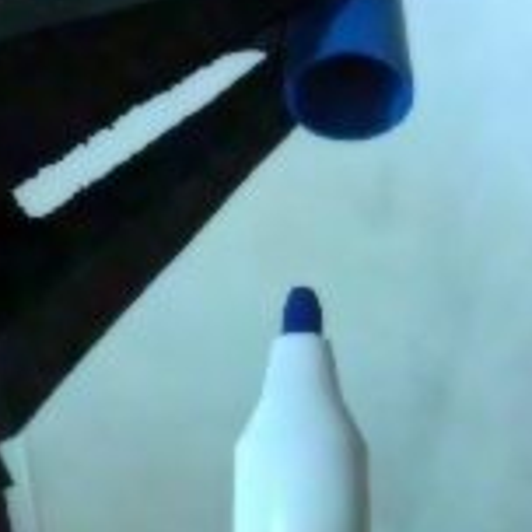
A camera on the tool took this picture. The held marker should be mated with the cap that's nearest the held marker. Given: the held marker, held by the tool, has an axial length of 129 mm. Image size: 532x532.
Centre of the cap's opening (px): (349, 96)
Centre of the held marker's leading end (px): (302, 285)
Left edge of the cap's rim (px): (292, 96)
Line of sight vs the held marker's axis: 64.4°
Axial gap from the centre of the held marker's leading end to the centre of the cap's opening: 30.7 mm
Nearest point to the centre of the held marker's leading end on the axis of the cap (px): (355, 283)
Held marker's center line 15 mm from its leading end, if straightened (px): (301, 408)
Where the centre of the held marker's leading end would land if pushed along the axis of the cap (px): (304, 98)
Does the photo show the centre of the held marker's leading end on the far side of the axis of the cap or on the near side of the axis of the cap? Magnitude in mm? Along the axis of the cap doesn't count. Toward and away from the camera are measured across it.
0.3 mm to the far side
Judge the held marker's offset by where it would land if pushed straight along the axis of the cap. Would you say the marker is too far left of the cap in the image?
Yes
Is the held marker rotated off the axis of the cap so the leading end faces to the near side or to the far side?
Near side
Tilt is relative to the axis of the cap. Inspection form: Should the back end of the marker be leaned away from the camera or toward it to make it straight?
The back end should be leaned 14.5° toward the camera.
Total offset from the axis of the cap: 5.4 mm
